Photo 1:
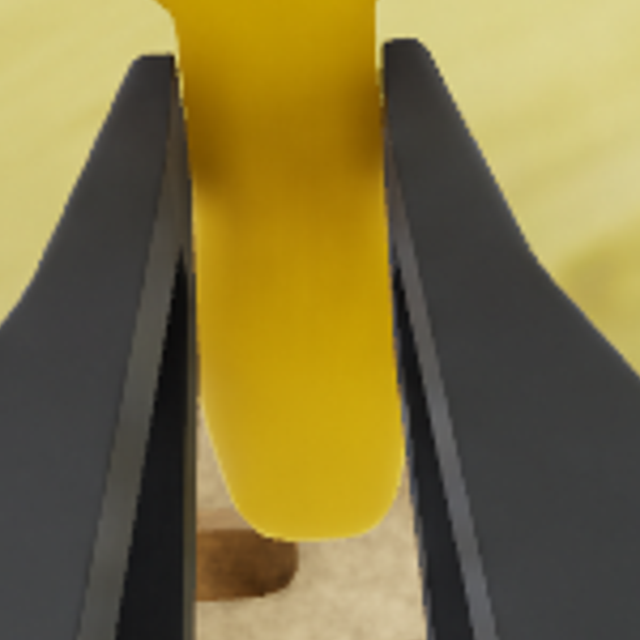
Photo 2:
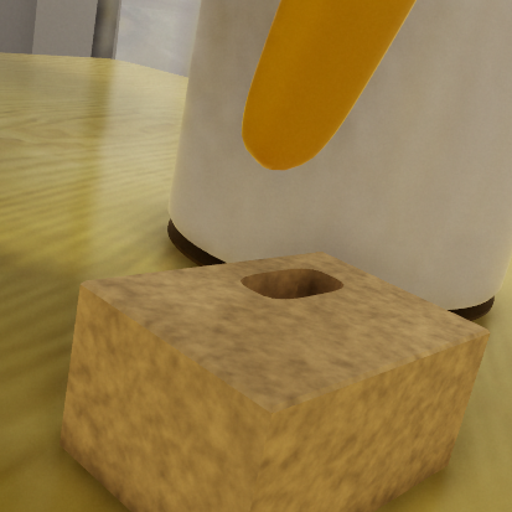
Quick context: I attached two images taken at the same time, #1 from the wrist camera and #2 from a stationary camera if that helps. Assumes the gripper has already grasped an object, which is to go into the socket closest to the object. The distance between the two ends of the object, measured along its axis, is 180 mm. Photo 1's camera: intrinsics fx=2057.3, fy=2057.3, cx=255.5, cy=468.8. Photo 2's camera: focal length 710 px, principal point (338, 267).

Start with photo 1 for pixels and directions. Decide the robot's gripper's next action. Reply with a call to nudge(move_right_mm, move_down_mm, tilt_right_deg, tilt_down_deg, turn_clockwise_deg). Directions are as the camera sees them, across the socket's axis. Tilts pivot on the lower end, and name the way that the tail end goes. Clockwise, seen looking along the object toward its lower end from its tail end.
nudge(-13.9, 1.6, 1, 17, 0)

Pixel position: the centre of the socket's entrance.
(209, 555)

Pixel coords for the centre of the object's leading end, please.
(317, 522)

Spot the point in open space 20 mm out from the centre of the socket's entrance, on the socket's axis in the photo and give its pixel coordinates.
(199, 539)

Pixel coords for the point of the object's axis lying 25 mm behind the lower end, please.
(309, 427)

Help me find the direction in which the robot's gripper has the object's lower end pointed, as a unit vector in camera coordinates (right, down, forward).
[0.06, 0.42, 0.90]

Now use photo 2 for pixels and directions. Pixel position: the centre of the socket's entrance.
(294, 282)

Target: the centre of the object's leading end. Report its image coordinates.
(271, 163)

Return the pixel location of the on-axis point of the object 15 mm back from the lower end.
(311, 80)

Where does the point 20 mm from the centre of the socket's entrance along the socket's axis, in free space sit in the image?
(317, 180)

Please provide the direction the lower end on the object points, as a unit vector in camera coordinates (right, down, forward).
[-0.45, 0.78, 0.43]

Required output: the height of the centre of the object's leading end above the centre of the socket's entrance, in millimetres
23.2

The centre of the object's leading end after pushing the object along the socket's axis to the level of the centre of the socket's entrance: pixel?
(244, 294)

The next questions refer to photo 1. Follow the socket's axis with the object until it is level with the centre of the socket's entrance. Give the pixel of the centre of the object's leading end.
(318, 542)
